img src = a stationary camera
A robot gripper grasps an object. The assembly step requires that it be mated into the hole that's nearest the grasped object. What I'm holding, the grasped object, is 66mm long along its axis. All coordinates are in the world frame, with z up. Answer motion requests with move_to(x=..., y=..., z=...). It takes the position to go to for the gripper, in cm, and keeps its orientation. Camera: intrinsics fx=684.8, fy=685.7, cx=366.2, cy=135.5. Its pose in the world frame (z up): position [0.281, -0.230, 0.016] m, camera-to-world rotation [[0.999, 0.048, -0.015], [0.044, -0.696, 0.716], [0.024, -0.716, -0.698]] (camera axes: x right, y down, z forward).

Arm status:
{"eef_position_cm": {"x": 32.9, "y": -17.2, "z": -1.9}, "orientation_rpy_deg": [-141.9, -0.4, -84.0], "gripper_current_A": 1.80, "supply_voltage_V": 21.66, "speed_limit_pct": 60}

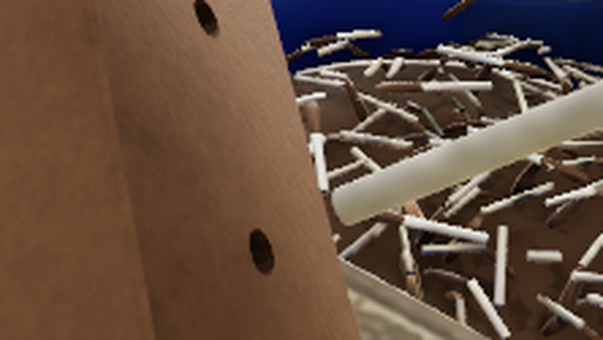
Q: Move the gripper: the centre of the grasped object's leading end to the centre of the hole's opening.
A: move_to(x=31.9, y=-17.3, z=-2.7)
